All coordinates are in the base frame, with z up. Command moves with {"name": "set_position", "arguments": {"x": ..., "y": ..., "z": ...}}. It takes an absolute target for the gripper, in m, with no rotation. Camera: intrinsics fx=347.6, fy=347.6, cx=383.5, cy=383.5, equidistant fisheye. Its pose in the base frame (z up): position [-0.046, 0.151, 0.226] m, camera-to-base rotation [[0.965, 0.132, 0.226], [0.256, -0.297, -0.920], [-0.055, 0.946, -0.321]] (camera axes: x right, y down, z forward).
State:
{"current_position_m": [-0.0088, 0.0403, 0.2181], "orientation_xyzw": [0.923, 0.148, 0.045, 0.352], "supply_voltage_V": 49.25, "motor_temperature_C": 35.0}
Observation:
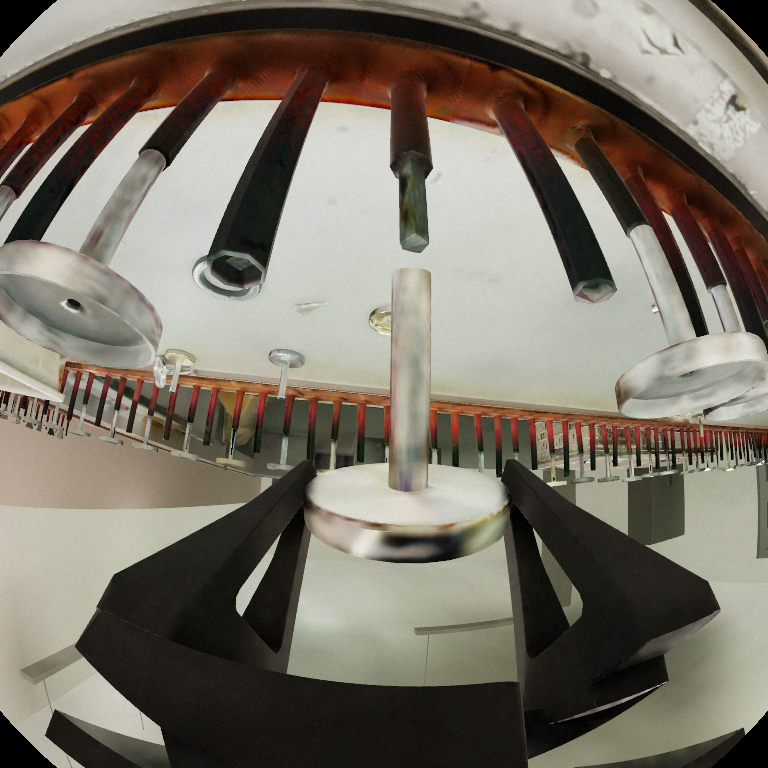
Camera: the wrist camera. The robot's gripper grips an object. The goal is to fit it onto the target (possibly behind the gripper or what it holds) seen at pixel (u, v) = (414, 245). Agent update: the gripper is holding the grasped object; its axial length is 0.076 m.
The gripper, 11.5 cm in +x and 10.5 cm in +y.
{"name": "set_position", "arguments": {"x": 0.1062, "y": 0.1453, "z": 0.2181}}
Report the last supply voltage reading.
49.25 V
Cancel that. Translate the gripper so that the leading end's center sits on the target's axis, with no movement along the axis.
{"name": "set_position", "arguments": {"x": -0.0109, "y": 0.0491, "z": 0.2181}}
